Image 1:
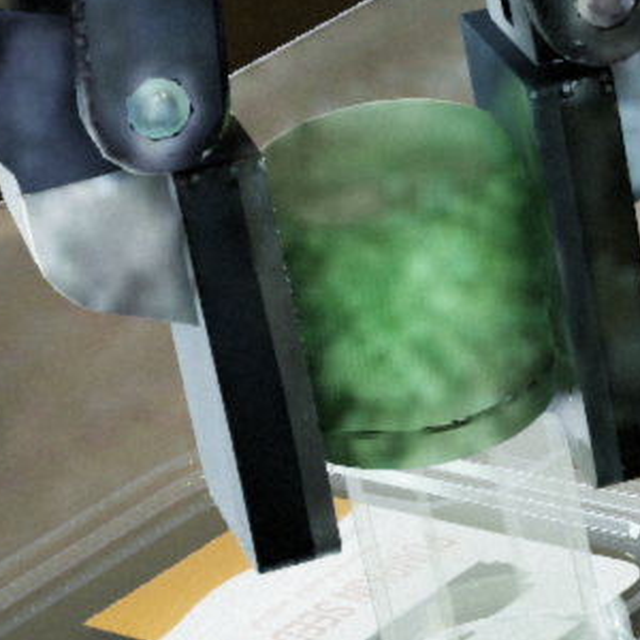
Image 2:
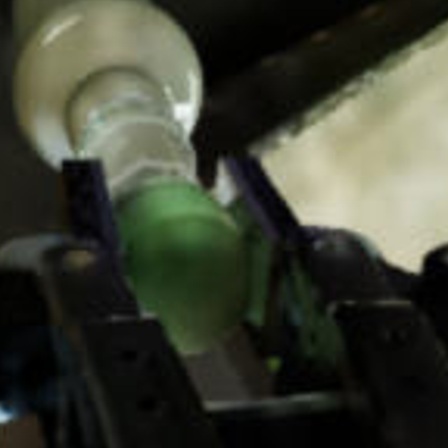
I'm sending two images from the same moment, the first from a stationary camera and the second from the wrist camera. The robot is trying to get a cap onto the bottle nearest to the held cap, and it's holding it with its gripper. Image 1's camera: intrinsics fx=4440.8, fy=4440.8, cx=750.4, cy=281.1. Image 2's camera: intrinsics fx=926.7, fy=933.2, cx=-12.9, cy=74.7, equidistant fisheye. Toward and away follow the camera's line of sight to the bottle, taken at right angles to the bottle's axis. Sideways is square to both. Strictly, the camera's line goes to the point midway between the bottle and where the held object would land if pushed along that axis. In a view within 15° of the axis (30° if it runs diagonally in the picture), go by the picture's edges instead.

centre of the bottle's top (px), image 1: (454, 455)
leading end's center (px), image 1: (417, 393)
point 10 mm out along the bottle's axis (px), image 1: (432, 351)
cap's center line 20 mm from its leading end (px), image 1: (384, 193)
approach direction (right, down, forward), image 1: [0.17, 0.91, 0.39]
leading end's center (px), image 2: (162, 241)
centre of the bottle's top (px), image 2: (152, 208)
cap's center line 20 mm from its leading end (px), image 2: (181, 282)
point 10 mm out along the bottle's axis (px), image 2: (161, 233)
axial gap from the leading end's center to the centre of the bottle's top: 4.6 mm
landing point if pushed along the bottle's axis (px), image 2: (157, 229)
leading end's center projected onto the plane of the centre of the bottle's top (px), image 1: (428, 440)
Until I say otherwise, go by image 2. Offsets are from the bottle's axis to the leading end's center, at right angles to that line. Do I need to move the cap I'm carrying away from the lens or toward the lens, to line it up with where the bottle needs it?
I need to move it toward the lens.
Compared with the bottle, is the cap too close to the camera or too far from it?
Too far
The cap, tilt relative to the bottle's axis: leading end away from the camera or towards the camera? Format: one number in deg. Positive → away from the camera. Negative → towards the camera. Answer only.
8
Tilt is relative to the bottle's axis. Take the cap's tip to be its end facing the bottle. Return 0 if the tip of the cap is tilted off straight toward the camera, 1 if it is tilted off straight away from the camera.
1
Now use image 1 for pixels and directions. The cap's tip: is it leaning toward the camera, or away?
away
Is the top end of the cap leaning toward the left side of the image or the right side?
Right side
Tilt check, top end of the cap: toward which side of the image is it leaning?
Right
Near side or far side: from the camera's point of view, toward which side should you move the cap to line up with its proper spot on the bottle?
Near side
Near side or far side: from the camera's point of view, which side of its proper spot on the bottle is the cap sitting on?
Far side
